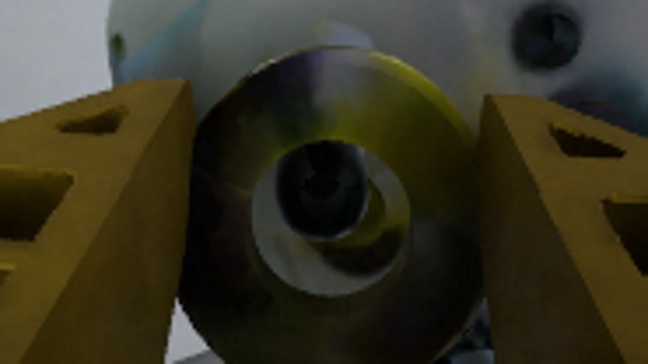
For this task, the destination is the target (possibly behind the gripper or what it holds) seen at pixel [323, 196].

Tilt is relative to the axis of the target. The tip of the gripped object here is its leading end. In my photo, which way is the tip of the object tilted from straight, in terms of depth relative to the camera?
Away from the camera
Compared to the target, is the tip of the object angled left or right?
Right.
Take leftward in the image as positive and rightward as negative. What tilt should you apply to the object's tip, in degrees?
4.1°
